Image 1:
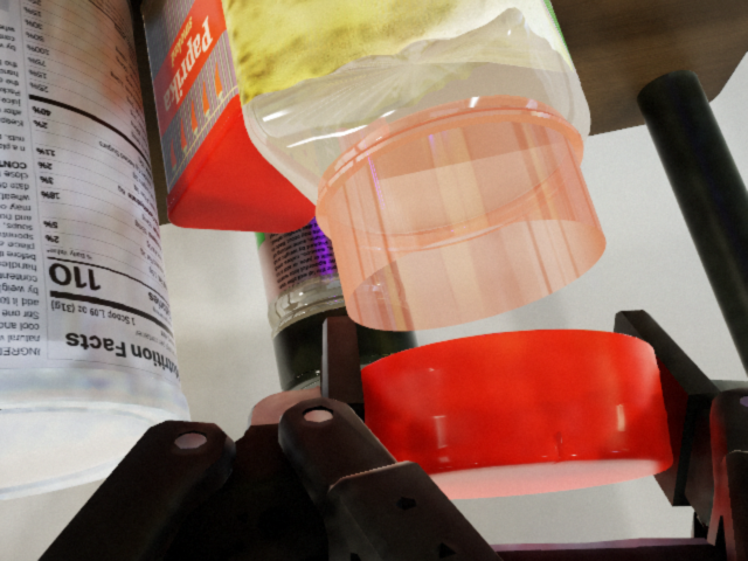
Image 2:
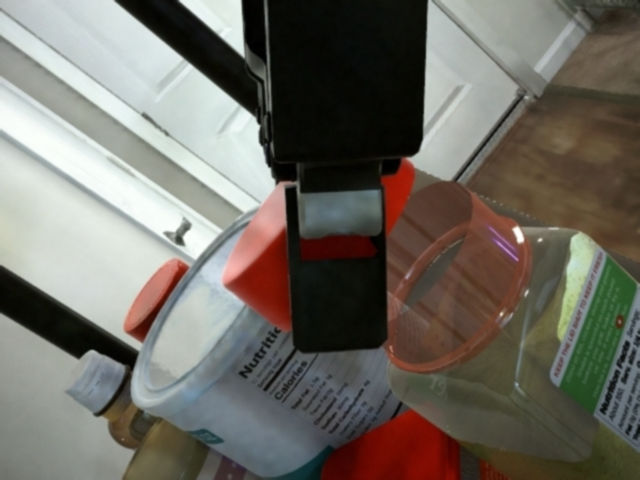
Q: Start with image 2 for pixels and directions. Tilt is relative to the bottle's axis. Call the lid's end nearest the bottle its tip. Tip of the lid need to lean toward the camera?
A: No
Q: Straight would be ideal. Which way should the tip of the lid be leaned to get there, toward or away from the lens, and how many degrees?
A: Away from the lens, 9°
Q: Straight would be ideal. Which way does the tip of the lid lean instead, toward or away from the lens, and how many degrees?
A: Toward the lens, 9°
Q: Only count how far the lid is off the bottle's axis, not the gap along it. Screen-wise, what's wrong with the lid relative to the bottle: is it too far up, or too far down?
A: It's too far down on the screen.
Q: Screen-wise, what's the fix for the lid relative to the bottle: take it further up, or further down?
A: Take it further up on the screen.
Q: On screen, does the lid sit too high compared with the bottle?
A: No
